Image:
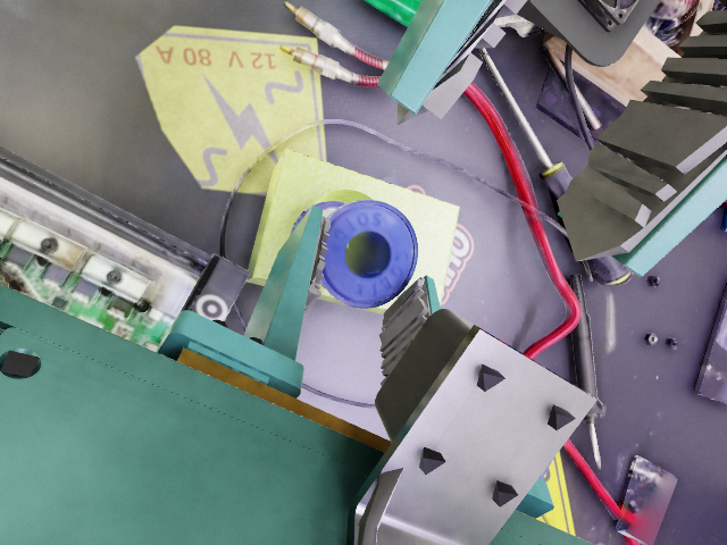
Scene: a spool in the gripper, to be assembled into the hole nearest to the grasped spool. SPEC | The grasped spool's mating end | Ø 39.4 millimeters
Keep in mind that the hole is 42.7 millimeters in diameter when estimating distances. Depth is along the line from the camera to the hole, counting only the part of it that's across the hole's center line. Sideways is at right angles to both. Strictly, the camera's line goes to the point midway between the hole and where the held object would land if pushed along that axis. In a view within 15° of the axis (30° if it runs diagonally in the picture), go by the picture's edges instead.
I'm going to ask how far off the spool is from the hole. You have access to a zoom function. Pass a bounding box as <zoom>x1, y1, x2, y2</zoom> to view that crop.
<zoom>200, 150, 400, 350</zoom>
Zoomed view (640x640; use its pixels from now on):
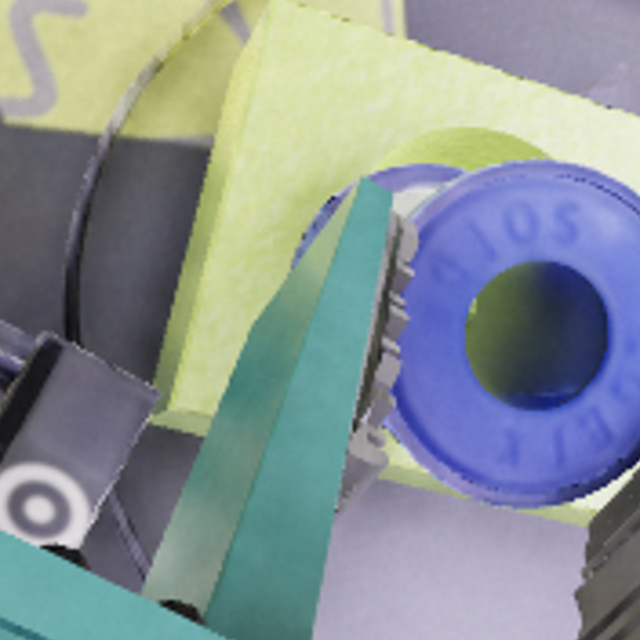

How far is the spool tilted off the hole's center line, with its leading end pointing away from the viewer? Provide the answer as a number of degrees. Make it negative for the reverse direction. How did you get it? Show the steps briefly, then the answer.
Leading end at (421, 297)
50 mm back along its center line: (529, 338)
If it were straight, that would be at (535, 245)
The difference has a component of 41.0 px toward the viewer
At about 8.16 px/mm, that's 41.0 / 8.16 = 5.0 mm
Its back end leans asin(5.0 / 50) = 6° that way, so its leading end points away from the viewer
=> +6

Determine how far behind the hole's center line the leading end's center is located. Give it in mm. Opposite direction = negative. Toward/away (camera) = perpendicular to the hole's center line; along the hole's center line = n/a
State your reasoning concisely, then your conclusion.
Leading end at (421, 297), hole at (477, 261)
Gap along the axis ≈ 8.7 mm
Pushed straight in, it lands at (406, 304)
Its miss has a component of 82.4 px toward the viewer
Scale that way ≈ 6.21 px/mm
Offset = 82.4 / 6.21 = 13.3 mm
=> -13.3

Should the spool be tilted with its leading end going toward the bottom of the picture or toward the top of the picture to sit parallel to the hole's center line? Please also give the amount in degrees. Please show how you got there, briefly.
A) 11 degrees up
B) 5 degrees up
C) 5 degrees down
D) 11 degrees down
Leading end at (421, 297)
50 mm back along its center line: (529, 338)
If it were straight, that would be at (535, 245)
The difference has a component of 81.4 px toward the bottom of the picture
At about 8.72 px/mm, that's 81.4 / 8.72 = 9.3 mm
Its back end leans asin(9.3 / 50) = 11° that way, so its leading end points toward the top of the picture
=> D
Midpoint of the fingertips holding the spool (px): (504, 376)
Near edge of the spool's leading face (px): (298, 353)
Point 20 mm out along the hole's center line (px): (519, 241)
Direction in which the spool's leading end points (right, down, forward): [-0.31, -0.15, 0.94]
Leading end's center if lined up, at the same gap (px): (494, 253)
